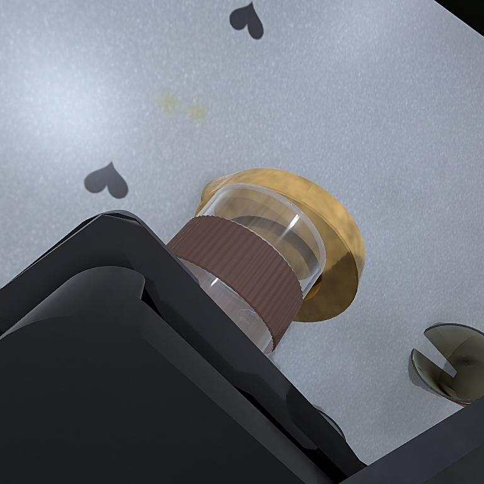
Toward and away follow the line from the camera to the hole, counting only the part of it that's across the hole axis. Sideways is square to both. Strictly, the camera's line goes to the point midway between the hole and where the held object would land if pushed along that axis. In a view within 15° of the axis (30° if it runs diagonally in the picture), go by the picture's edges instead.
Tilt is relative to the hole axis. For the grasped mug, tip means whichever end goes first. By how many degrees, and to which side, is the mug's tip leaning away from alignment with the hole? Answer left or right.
2 degrees, right

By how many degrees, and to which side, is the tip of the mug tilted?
2° to the right

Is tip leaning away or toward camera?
toward

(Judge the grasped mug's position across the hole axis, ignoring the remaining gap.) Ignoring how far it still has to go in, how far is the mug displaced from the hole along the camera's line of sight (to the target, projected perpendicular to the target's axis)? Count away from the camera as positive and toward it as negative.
-27.5 mm

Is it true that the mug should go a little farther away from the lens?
Yes
